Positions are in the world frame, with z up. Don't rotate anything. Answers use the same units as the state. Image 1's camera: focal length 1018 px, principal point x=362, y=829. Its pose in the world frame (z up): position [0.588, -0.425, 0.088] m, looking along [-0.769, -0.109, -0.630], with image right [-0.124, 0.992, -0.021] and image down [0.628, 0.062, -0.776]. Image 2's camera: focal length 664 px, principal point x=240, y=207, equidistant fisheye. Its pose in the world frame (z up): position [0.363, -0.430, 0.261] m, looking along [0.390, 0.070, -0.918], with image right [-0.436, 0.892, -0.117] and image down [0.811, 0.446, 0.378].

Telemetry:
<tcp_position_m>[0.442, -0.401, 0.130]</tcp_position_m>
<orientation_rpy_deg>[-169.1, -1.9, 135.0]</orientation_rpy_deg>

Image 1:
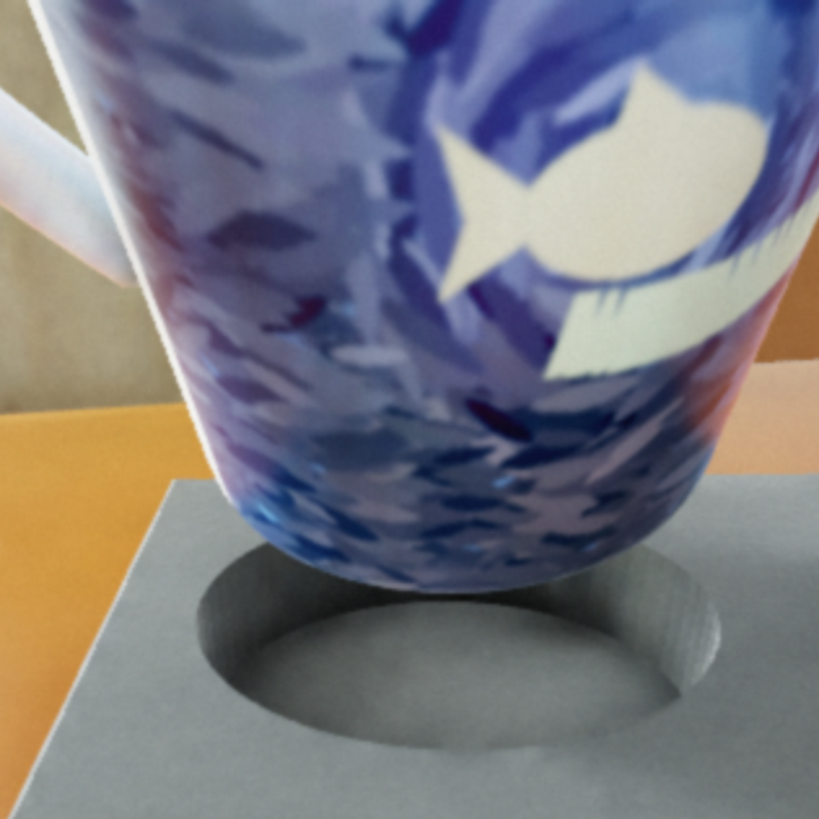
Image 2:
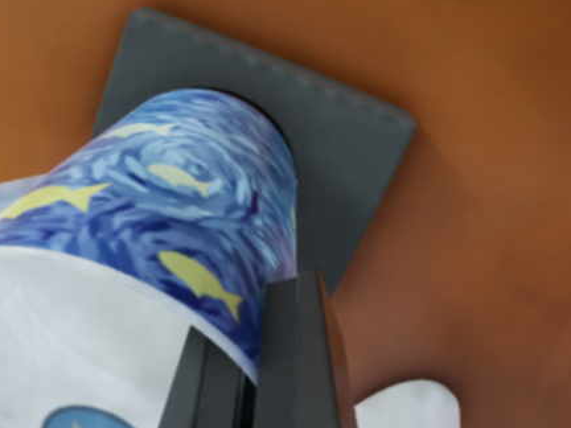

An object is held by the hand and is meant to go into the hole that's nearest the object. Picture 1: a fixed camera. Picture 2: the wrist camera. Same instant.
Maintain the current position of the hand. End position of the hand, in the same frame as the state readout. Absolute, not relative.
[0.442, -0.401, 0.130]

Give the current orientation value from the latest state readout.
[-169.1, -1.9, 135.0]
